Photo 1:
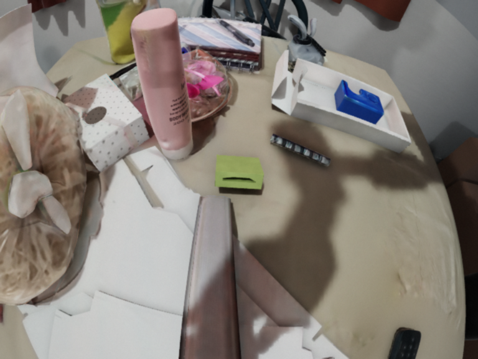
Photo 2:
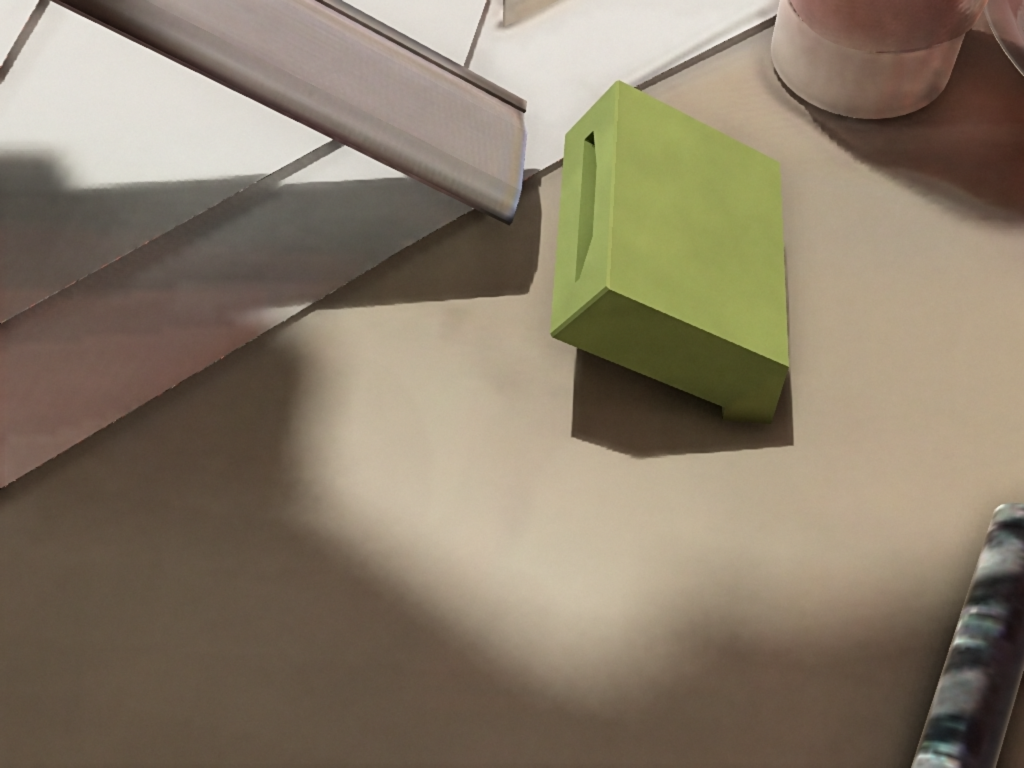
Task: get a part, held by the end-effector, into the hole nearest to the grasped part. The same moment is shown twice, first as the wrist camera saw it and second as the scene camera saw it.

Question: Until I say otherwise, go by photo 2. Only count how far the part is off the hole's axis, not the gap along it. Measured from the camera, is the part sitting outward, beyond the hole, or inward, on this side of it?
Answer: Outward
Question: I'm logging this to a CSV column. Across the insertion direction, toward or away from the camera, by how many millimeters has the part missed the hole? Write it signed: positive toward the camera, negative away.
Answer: -30.0
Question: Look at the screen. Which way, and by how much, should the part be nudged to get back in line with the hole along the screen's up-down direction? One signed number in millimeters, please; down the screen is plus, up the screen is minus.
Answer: +1.7 mm
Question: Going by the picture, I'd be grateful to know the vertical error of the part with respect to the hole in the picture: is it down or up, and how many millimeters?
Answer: Up, 1.7 mm
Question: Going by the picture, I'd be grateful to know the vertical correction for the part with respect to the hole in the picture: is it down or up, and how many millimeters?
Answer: Down, 1.7 mm
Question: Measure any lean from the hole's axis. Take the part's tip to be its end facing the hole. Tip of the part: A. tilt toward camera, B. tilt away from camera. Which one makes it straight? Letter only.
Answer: A
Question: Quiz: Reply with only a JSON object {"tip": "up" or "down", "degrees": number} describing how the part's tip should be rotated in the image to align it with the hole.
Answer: {"tip": "up", "degrees": 2}
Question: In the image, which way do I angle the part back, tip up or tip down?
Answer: Tip up
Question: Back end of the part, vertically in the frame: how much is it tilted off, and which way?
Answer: 2°, up
